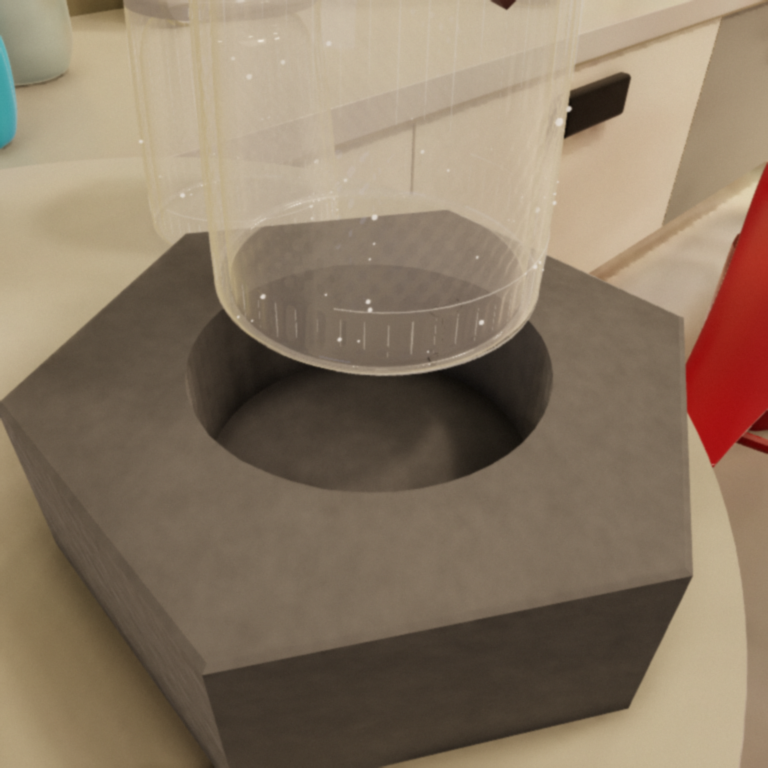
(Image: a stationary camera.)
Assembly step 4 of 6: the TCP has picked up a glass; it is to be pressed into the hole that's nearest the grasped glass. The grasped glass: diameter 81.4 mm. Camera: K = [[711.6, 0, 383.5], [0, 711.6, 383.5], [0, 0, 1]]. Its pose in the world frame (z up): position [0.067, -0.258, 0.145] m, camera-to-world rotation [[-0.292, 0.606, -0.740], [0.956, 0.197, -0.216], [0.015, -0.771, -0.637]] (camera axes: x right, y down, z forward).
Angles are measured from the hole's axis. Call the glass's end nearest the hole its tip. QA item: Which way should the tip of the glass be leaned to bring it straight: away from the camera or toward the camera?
The tip should be leaned 3.4° toward the camera.

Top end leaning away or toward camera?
toward

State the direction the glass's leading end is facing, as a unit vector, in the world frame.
[-0.05, -0.03, -1.00]

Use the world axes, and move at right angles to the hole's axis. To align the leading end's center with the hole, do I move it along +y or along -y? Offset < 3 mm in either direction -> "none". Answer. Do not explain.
+y

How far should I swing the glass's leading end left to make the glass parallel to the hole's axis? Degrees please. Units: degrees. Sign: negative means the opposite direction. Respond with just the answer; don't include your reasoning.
-1.0

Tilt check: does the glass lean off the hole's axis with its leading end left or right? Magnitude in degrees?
1.0° left

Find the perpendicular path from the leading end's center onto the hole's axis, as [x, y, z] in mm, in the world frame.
[27.8, 6.8, 0.0]

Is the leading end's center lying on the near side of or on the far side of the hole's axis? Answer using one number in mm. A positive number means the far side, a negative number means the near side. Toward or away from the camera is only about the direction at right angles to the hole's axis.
+28.5

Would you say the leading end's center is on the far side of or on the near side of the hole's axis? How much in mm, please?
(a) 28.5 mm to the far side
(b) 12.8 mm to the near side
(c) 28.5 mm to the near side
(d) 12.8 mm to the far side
a

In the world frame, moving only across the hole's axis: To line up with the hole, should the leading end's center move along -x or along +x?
+x

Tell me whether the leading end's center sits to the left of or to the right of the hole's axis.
right

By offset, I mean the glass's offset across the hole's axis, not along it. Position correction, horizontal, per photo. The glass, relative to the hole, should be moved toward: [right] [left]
Left

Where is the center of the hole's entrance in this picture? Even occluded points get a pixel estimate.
(370, 355)

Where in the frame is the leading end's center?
(378, 270)

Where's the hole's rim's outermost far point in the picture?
(371, 263)

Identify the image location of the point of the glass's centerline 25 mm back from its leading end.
(381, 179)

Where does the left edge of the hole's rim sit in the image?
(188, 354)

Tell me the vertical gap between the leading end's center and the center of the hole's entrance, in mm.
5.5

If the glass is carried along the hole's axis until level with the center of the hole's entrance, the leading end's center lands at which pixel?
(378, 288)
